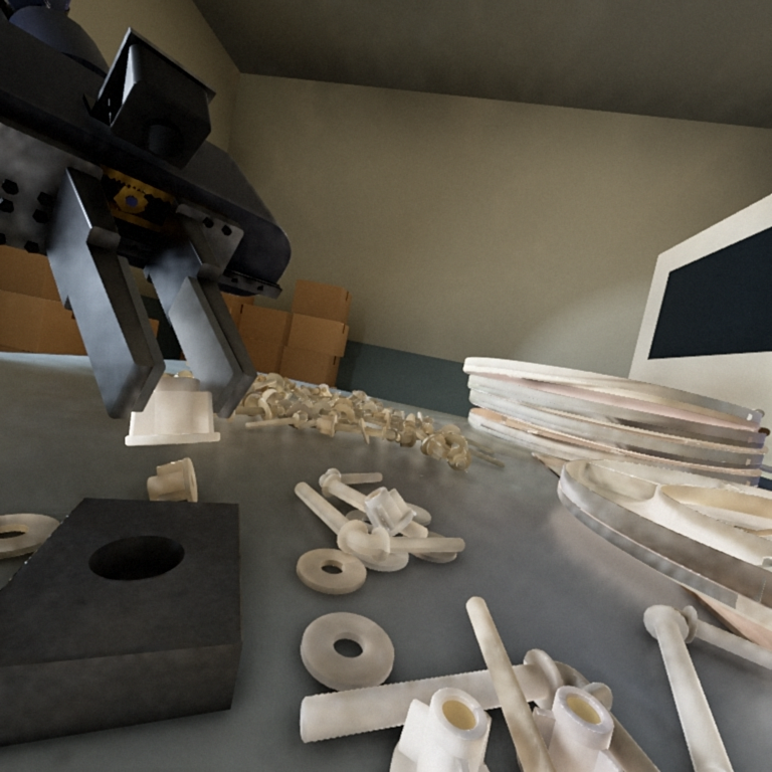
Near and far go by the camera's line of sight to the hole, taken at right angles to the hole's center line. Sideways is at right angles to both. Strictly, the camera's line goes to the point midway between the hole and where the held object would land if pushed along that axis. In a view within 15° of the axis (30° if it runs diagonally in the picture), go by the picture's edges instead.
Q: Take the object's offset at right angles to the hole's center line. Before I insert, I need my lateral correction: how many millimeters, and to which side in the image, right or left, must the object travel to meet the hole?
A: 4.3 mm, left
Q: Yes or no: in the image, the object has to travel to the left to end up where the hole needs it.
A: Yes
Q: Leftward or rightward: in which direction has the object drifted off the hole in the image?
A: Rightward
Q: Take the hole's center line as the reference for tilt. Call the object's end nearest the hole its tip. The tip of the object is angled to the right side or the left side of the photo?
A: It is angled to the right side.
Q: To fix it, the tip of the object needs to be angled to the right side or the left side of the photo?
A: It needs to be angled to the left side.
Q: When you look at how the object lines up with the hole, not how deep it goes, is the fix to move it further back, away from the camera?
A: Yes
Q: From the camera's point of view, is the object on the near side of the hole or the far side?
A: The near side.
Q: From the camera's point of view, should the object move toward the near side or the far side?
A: Toward the far side.
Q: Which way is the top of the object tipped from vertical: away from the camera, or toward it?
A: away
